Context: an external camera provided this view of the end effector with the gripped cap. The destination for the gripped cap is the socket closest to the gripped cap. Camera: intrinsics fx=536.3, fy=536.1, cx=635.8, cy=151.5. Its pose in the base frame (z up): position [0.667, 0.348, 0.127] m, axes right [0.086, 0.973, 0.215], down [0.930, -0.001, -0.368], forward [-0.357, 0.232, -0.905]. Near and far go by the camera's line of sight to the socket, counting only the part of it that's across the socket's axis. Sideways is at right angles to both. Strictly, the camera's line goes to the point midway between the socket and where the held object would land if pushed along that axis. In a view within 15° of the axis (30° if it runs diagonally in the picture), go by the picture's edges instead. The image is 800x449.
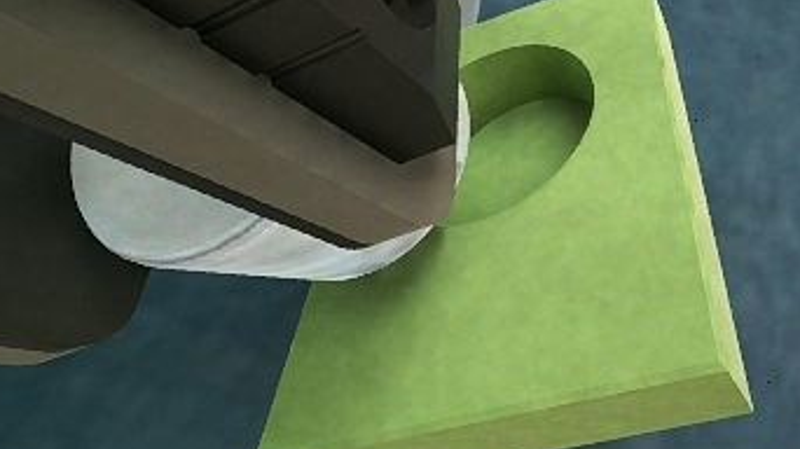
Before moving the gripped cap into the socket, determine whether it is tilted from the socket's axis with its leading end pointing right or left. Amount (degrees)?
Right, 13°
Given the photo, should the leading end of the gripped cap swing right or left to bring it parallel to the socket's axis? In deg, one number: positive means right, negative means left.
-13
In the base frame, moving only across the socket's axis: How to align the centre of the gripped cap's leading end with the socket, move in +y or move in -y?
+y
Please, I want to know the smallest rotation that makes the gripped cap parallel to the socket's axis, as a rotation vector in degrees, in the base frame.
[2, -19, -10]
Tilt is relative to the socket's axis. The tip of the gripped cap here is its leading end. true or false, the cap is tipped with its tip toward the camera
false
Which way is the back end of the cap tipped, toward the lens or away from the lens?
Toward the lens
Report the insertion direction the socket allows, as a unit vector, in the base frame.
[0.32, 0.47, -0.82]
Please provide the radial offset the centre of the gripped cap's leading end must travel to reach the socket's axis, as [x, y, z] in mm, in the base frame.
[-8.7, 11.4, 3.2]
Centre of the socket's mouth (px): x=486, y=124
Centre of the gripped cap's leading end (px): x=362, y=152
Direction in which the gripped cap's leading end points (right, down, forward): [0.26, 0.28, 0.92]
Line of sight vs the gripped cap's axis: 45°
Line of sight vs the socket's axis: 53°
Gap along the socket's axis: 8.7 mm
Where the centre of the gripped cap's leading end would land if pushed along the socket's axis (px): x=404, y=188
